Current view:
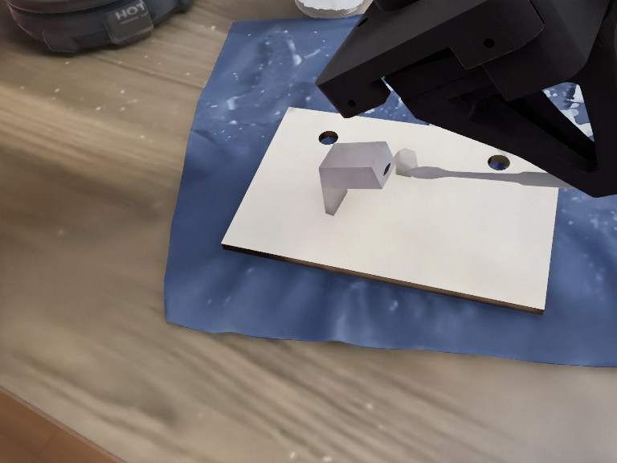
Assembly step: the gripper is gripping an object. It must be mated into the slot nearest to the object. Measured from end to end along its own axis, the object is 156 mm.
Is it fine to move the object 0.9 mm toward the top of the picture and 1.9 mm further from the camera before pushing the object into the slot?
No. Swing the object's back end 4° toward the top of the picture and 2° nearer to the camera, pivoting on its leading end. Then make that move, and guide it straight in.
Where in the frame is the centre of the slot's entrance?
(386, 169)
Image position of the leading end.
(404, 171)
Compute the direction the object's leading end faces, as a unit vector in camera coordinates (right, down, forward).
[-0.82, -0.12, 0.57]
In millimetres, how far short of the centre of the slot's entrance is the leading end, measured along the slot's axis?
9.6 mm
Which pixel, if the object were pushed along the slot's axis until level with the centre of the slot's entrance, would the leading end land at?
(384, 171)
